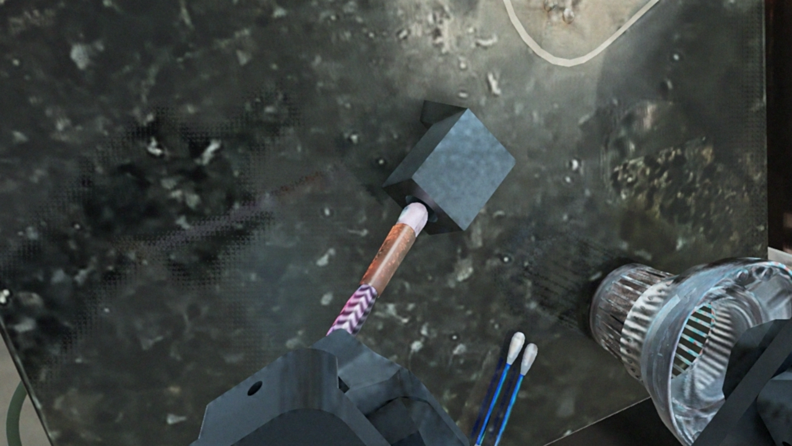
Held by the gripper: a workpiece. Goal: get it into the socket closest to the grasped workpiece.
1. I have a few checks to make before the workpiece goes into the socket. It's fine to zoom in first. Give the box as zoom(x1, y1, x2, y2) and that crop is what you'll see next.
zoom(330, 140, 460, 270)
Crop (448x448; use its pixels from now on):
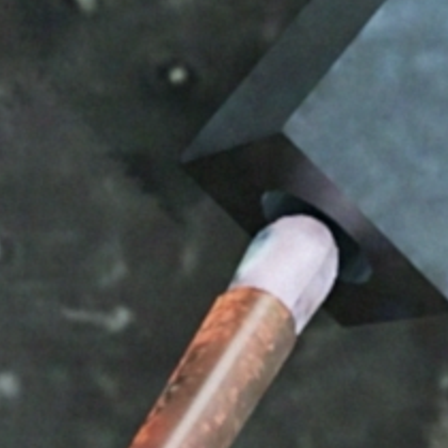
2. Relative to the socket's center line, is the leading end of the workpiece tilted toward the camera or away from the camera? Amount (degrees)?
Away, 25°
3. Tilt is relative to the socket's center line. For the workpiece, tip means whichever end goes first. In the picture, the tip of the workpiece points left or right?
left
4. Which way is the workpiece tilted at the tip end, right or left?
Left
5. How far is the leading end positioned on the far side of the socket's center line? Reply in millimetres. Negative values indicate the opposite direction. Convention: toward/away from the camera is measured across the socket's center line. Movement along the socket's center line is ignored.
-3.1
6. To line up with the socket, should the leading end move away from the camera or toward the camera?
Away
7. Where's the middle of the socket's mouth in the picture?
(315, 237)
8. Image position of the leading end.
(312, 230)
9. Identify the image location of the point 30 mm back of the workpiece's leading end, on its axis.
(203, 408)
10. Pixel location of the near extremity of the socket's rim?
(332, 217)
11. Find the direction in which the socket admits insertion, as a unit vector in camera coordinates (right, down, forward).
[0.59, -0.73, 0.33]
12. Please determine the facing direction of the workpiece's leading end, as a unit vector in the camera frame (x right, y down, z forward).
[0.39, -0.60, 0.70]
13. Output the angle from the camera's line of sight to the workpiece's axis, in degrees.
43°
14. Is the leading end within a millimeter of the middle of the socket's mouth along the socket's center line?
Yes
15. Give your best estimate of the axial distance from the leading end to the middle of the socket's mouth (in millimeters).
0.8 mm
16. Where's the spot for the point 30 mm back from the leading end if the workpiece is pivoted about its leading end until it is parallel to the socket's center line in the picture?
(144, 441)
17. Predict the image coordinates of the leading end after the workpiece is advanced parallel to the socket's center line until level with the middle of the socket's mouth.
(317, 224)
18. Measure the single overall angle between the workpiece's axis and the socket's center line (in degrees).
25°
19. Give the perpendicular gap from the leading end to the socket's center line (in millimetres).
3.2 mm
